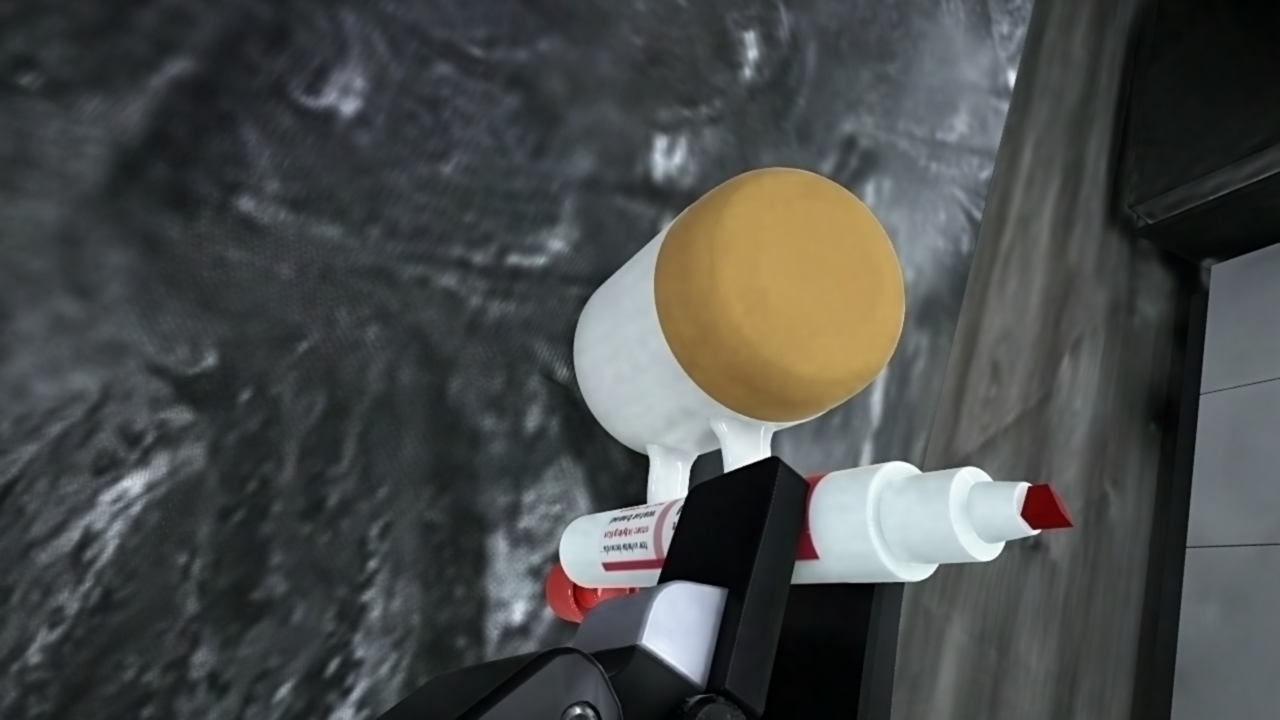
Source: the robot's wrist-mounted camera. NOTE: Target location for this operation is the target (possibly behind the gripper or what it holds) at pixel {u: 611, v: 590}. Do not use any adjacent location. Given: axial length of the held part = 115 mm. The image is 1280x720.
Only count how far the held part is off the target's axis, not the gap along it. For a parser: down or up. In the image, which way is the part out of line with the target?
up
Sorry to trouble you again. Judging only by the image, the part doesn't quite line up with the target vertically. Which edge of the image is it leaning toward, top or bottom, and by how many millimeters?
Top, 9.1 mm
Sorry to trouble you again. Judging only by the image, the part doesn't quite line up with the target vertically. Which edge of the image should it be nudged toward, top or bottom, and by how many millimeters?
Bottom, 9.1 mm
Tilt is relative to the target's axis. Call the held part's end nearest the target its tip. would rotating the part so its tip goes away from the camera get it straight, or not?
yes
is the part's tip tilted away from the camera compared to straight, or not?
no
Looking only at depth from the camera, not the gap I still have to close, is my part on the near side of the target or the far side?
It's on the near side.
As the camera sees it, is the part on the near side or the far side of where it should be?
the near side
